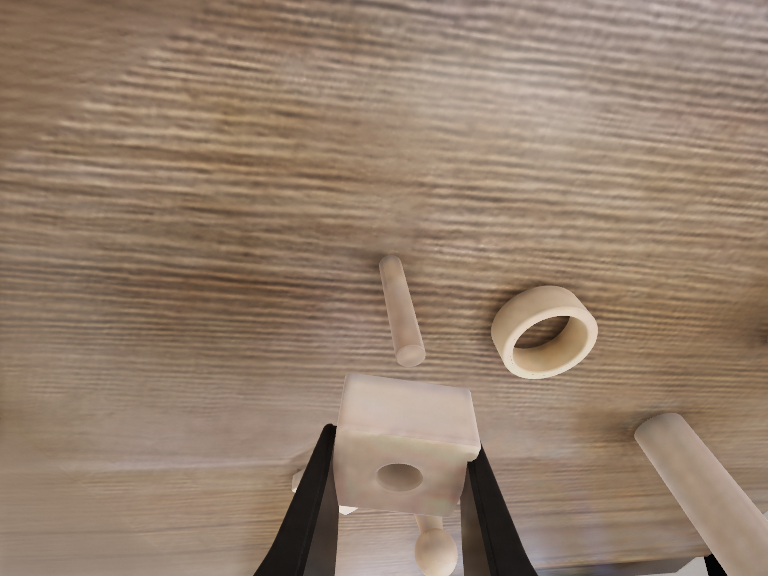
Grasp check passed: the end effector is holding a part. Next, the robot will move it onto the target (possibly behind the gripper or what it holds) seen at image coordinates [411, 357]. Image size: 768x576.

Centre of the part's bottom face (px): (399, 419)
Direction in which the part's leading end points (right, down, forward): [0.04, -0.54, 0.84]
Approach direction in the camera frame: [-0.11, -0.57, 0.81]
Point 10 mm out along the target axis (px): (417, 384)
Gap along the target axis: 17.9 mm
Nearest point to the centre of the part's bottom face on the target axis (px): (423, 408)
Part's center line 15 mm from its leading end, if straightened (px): (409, 477)
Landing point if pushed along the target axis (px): (391, 367)

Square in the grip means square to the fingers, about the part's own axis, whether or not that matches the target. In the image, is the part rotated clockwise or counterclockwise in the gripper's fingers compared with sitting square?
clockwise

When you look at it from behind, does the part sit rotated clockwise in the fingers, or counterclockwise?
clockwise

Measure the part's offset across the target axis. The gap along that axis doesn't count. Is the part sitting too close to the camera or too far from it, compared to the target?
Too far

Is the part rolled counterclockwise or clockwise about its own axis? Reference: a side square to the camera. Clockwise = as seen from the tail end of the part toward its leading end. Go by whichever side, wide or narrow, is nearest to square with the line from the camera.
Clockwise

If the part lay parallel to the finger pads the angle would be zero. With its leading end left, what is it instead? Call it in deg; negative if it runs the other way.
1

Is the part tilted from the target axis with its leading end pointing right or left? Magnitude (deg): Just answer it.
Right, 8°

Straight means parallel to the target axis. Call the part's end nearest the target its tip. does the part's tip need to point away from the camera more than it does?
no

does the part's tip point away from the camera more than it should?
yes
